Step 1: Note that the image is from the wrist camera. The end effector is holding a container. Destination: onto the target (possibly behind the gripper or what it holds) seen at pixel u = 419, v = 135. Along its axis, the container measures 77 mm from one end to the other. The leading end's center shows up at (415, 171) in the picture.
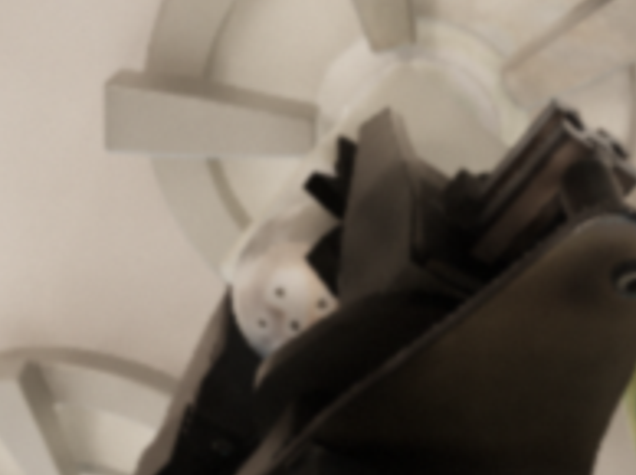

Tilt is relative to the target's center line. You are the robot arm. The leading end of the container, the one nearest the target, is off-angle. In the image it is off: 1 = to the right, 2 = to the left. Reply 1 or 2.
1

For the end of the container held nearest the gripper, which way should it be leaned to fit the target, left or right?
right

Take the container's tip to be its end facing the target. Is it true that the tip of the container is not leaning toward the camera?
Yes

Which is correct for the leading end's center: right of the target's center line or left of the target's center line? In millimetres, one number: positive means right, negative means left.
-1

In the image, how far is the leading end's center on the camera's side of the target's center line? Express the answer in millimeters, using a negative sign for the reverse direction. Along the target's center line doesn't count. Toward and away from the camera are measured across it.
-2

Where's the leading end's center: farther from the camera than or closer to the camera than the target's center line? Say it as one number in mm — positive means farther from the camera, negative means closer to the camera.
2
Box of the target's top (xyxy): [338, 59, 499, 207]
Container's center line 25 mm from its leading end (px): (385, 209)
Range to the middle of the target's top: 21.1 cm
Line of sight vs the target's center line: 21.6°
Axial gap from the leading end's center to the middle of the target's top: 15 mm
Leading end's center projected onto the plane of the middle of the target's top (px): (416, 145)
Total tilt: 13.7°
